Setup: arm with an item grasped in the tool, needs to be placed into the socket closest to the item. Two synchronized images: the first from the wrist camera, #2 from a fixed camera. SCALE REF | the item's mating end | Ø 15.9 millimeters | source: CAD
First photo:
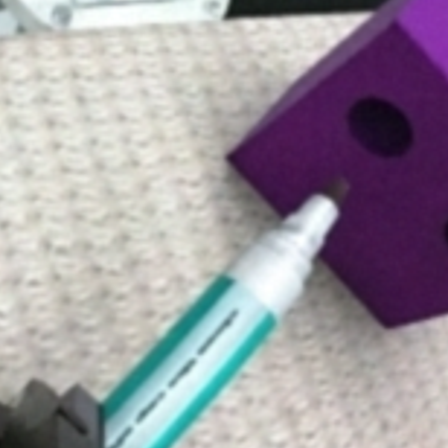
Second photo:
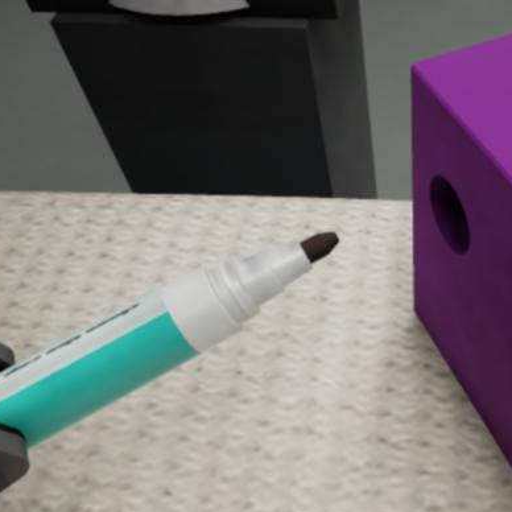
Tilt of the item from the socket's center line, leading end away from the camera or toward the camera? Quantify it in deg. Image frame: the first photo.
Toward, 11°
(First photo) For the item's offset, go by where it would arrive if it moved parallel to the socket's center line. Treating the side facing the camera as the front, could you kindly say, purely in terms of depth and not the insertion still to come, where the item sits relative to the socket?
In front of it
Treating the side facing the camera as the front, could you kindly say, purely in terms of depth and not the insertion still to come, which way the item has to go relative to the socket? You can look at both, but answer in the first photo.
Toward the back
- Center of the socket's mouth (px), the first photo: x=379, y=128
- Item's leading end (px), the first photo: x=344, y=181
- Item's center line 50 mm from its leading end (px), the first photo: x=202, y=351
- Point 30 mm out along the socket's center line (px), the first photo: x=327, y=202
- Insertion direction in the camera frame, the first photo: [0.63, -0.60, 0.49]
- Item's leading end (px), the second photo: x=337, y=236
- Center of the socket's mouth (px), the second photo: x=448, y=215
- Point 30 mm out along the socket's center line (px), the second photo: x=325, y=261
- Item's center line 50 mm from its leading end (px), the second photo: x=122, y=353
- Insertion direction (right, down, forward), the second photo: [0.90, -0.37, 0.25]
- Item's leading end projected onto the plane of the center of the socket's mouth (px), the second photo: x=447, y=196
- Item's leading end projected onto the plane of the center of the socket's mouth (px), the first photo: x=388, y=117
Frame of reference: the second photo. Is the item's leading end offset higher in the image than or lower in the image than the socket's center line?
Higher
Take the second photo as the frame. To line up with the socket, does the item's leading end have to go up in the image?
No
